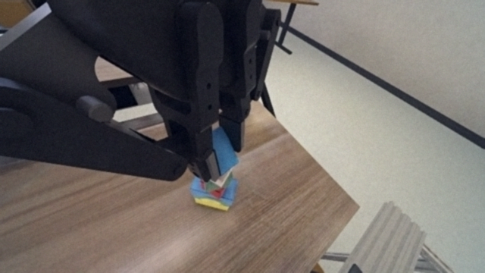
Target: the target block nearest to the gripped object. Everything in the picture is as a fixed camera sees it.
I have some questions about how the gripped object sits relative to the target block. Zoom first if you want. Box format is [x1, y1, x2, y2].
[150, 110, 250, 210]
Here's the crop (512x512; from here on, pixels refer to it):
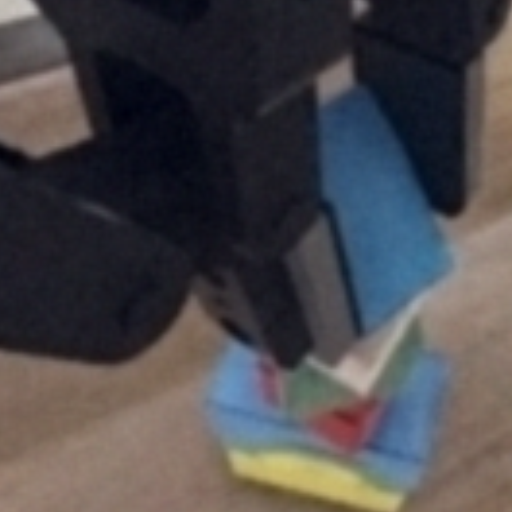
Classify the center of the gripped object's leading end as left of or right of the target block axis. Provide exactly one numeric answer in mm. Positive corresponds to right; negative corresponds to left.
-0.1
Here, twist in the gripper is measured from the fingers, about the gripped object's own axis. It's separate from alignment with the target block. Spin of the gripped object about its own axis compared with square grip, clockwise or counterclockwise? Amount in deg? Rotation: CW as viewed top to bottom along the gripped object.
Clockwise, 13°
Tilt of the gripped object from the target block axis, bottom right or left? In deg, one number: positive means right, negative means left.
0
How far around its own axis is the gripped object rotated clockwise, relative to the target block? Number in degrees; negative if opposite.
19
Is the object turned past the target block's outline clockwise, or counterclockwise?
clockwise
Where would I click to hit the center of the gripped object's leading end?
[347, 259]
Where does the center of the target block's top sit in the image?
[347, 265]
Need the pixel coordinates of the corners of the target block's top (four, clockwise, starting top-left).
[328, 174], [451, 241], [370, 372], [233, 292]
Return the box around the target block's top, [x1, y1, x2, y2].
[233, 174, 451, 372]
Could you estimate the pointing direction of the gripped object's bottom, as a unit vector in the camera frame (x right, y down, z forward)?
[-0.17, 0.60, 0.78]
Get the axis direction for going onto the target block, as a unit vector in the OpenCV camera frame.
[-0.18, 0.59, 0.78]
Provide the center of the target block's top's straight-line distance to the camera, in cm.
14.4 cm
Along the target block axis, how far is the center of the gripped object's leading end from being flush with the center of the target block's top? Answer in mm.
3.2 mm
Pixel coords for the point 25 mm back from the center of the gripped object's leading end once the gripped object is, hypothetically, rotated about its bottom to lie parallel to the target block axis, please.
[354, 187]
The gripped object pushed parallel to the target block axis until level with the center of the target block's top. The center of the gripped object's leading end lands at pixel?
[347, 266]
